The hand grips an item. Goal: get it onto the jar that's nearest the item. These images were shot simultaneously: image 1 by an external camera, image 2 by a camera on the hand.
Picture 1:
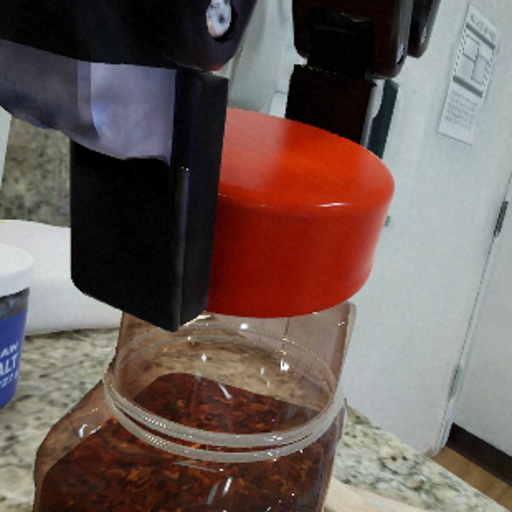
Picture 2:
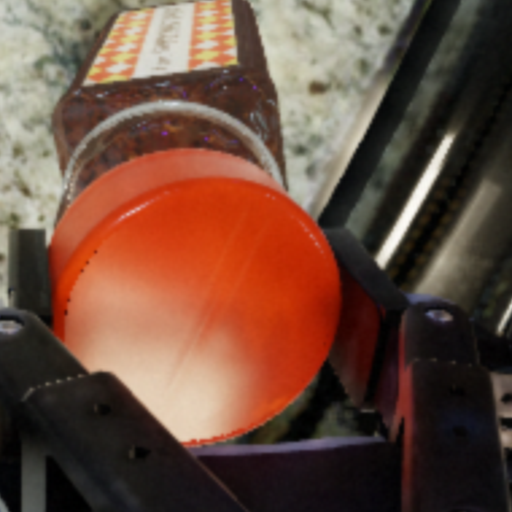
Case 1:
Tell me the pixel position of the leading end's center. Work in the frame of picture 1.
(247, 239)

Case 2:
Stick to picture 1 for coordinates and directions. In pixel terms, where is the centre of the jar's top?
(249, 285)

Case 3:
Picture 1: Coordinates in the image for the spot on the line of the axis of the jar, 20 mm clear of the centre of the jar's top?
(267, 199)

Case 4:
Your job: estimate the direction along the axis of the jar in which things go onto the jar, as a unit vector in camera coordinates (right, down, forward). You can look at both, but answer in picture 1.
[-0.22, 0.96, 0.14]

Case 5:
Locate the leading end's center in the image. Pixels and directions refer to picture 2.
(178, 279)

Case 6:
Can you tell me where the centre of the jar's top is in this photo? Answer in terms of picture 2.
(167, 249)

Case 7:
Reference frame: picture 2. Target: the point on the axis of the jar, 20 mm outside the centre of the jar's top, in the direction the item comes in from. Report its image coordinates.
(161, 295)

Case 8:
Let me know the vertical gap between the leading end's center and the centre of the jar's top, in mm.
10.9 mm

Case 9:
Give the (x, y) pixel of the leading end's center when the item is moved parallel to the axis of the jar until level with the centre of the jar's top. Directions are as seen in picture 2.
(181, 254)

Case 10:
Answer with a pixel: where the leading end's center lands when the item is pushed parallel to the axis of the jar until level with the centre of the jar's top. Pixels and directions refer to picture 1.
(238, 286)

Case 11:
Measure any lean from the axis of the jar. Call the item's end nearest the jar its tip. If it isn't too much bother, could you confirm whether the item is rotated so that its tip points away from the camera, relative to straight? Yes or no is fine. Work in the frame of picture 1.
Yes

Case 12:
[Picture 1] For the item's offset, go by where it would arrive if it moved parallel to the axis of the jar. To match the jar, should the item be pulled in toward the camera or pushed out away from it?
Pushed out

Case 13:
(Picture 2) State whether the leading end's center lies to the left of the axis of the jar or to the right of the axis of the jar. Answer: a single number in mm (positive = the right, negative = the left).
+3.2

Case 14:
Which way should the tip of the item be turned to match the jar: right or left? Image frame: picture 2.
Right

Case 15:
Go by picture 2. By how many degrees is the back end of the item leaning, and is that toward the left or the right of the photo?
13.3°, toward the right.
